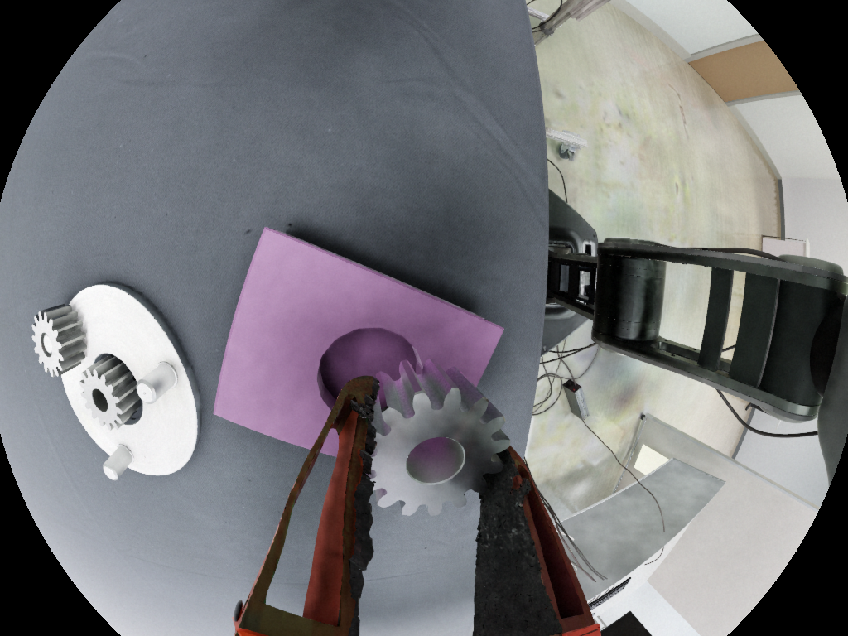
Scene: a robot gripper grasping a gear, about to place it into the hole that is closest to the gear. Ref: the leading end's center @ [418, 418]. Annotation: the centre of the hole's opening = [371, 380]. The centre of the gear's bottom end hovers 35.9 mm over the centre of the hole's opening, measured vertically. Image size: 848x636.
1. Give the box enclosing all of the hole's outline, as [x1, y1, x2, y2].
[317, 328, 423, 425]
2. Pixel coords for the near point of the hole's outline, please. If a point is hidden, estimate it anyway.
[354, 329]
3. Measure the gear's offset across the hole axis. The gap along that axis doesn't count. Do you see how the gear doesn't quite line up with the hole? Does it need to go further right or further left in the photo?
It needs to go further left.
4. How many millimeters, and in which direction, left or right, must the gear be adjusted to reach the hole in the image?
12.1 mm, left
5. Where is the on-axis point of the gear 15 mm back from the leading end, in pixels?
[428, 442]
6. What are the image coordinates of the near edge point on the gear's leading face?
[400, 360]
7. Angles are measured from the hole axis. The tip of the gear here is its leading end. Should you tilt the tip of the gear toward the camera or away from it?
toward
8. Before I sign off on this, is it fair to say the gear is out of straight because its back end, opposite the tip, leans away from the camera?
No
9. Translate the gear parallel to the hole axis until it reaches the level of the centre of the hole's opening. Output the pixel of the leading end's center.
[399, 376]
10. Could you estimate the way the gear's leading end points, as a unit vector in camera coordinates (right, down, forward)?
[-0.20, -0.16, 0.97]
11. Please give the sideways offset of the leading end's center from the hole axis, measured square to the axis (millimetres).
12.4
